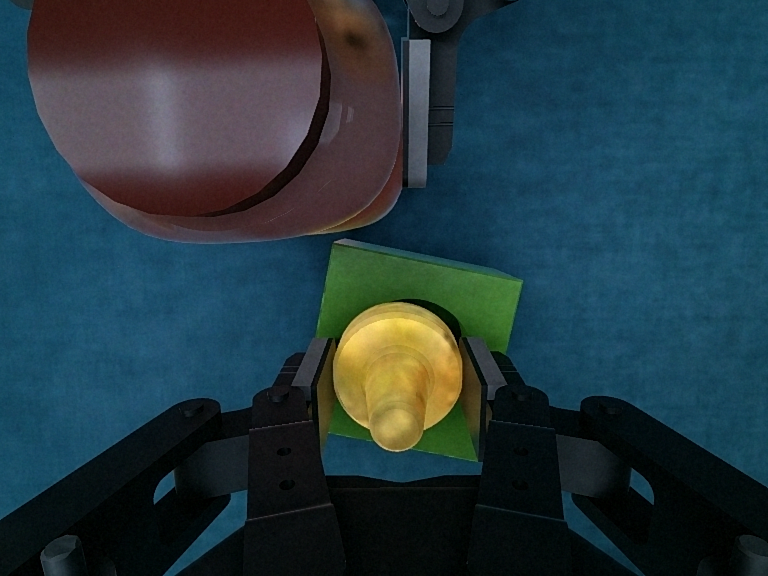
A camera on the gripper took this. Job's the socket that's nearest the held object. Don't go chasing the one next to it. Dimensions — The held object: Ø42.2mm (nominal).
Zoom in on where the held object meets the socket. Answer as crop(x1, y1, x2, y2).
crop(260, 240, 520, 500)
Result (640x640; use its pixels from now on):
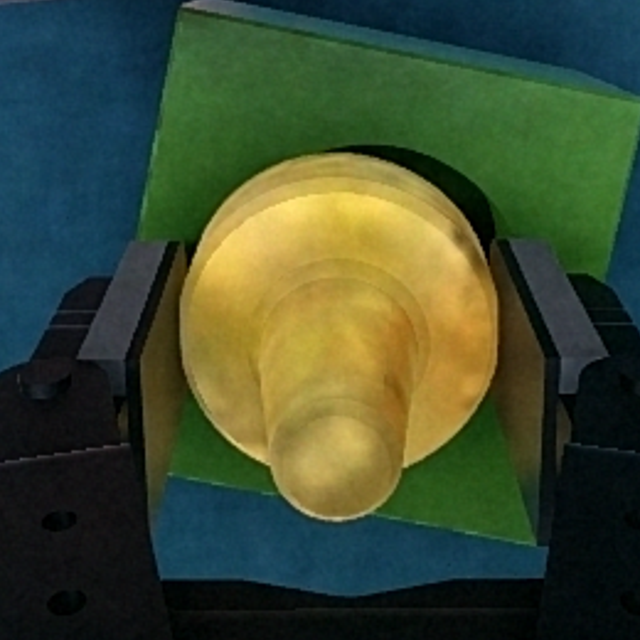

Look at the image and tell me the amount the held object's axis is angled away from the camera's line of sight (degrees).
20 degrees

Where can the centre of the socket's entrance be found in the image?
x=369, y=299

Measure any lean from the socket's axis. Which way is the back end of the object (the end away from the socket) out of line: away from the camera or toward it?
Away from the camera

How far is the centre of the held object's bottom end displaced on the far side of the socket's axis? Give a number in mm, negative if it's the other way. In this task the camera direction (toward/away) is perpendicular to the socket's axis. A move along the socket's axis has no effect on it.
-1.2

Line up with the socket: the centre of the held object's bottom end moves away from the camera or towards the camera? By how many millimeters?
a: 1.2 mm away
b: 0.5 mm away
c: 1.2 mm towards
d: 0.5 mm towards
a

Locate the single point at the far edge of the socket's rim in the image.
x=386, y=447

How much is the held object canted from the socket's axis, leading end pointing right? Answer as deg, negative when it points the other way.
+1

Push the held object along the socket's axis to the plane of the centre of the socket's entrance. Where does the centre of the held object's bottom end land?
x=338, y=294

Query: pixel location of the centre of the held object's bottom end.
x=338, y=297

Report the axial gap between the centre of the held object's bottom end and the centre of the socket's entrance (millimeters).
1.5 mm
